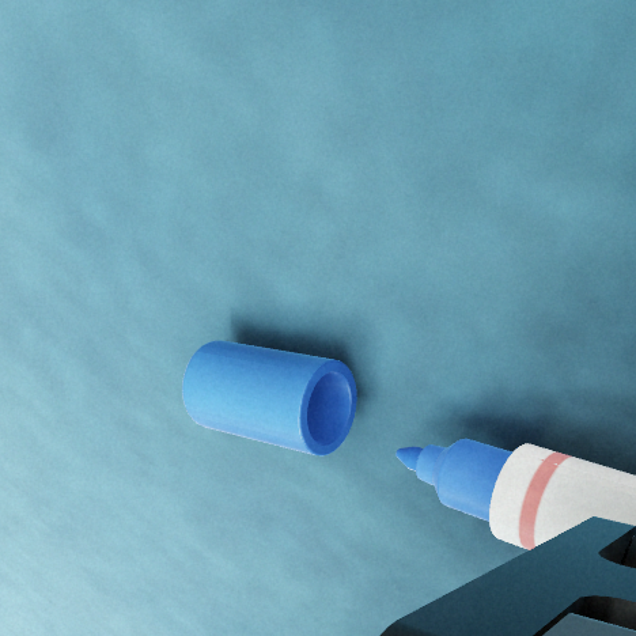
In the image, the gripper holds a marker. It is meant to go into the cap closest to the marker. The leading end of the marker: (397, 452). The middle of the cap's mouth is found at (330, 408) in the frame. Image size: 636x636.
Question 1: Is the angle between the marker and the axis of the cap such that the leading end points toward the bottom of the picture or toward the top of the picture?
Up
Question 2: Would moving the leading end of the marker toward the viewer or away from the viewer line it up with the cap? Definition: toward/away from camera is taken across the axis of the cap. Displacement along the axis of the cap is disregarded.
Toward
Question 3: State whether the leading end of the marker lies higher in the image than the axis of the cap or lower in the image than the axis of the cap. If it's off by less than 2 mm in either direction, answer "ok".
Lower
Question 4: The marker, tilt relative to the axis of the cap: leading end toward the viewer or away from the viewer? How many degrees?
Away, 1°
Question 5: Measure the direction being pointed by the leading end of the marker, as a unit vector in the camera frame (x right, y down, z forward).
[-0.81, -0.30, 0.50]
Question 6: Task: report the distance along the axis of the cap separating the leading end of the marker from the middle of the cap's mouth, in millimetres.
13.0 mm
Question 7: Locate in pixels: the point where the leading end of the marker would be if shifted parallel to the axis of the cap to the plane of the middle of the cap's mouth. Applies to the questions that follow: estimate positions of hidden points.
(342, 439)
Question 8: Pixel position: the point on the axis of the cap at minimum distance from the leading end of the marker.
(386, 420)
